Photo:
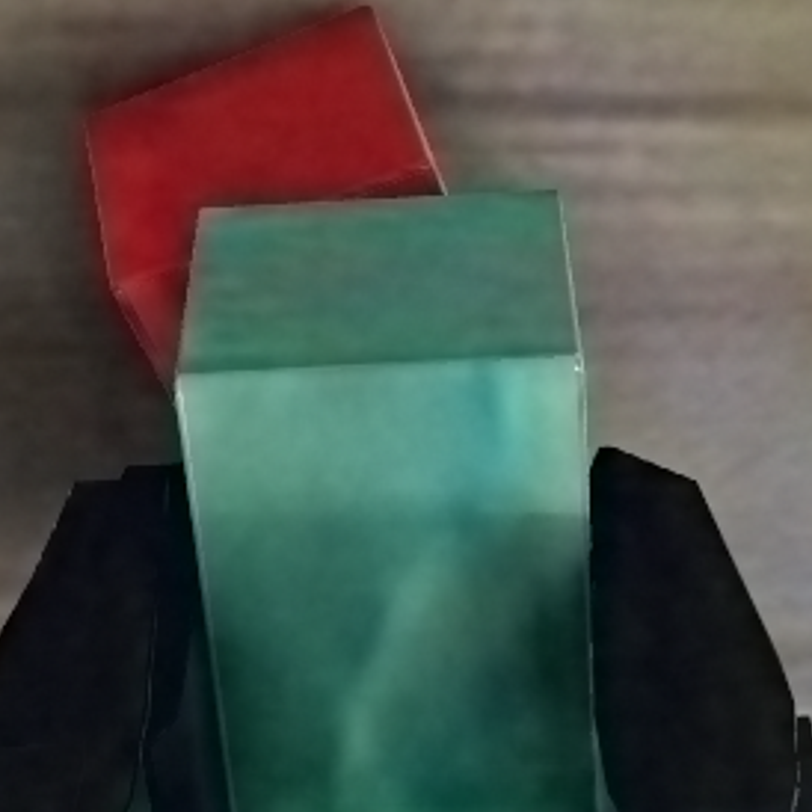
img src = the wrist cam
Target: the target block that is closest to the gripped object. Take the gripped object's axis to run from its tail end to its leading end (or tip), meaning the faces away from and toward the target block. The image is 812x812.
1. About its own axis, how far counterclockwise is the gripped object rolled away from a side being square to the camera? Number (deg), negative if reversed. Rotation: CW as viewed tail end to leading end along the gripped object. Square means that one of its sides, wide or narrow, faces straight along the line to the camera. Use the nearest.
3.6

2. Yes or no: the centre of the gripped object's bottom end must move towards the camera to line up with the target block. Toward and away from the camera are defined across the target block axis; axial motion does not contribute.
no

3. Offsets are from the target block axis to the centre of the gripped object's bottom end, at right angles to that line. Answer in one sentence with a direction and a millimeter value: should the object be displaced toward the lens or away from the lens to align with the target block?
It should be displaced 2.8 mm away from the lens.

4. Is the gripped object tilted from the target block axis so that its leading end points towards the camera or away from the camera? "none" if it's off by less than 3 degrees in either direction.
away

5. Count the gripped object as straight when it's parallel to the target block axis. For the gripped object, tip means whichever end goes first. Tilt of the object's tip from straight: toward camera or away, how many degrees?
Away, 8.8°

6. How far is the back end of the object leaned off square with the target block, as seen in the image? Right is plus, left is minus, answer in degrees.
-8.4°

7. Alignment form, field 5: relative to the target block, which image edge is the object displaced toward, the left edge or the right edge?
Right edge

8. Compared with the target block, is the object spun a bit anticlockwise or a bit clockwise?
clockwise

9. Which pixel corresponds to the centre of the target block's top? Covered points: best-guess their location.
(388, 471)

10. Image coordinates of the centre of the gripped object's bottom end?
(404, 499)

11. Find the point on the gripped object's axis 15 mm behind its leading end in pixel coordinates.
(404, 594)

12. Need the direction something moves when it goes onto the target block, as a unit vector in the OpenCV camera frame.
[-0.21, -0.57, 0.80]

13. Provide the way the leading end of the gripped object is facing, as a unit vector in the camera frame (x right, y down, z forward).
[-0.03, -0.48, 0.88]

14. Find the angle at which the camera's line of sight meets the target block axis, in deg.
39.4

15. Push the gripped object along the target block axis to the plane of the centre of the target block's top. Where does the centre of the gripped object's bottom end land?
(388, 447)
